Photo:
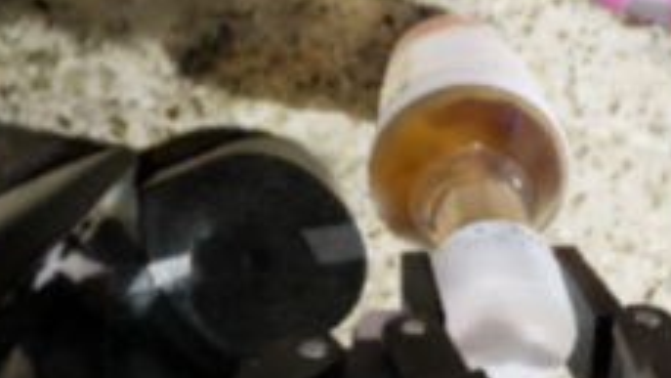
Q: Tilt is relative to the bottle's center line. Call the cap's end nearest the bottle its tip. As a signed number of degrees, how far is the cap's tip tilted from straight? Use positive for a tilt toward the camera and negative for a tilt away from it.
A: +5°
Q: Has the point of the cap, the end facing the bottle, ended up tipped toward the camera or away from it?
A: Toward the camera
